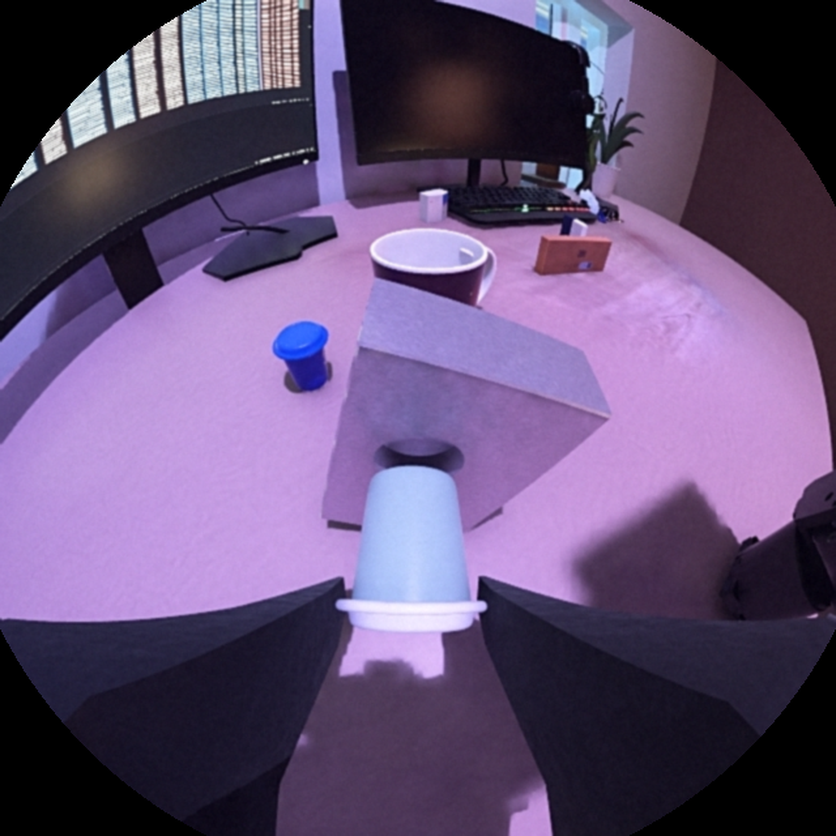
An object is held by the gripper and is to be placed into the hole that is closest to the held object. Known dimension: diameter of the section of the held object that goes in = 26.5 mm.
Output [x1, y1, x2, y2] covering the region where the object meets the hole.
[270, 410, 570, 710]
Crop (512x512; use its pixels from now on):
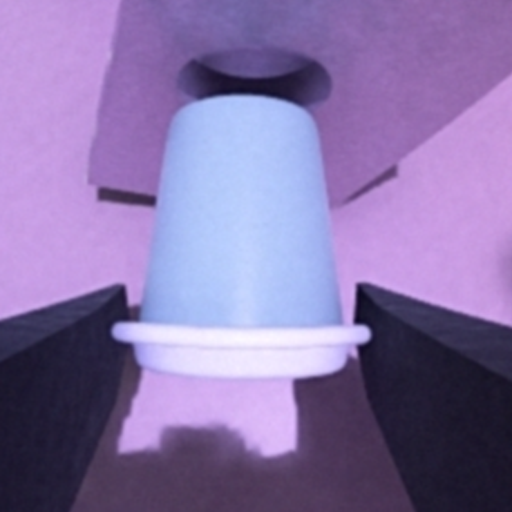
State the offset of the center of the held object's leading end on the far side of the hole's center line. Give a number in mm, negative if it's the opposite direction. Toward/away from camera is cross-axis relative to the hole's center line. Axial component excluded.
0.3
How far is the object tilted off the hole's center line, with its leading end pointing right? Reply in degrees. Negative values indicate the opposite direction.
-1
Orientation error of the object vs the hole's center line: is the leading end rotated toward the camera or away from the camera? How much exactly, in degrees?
toward, 5°
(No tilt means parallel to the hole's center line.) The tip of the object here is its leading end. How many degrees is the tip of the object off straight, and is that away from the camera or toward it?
5°, toward the camera
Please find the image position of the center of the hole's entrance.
[254, 89]
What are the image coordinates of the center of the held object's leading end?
[243, 121]
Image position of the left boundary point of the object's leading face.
[171, 120]
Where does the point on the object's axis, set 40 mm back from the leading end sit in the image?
[240, 361]
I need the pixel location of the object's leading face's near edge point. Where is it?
[243, 91]
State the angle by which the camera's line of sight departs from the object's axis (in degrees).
68°
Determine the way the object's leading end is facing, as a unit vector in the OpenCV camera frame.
[0.00, -0.84, 0.55]
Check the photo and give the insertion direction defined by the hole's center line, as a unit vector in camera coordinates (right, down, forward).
[0.02, -0.78, 0.62]
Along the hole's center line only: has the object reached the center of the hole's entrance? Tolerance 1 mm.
no
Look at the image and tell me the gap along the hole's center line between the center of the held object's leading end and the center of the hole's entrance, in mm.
6.3 mm
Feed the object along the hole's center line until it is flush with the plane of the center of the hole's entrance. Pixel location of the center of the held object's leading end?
[244, 89]
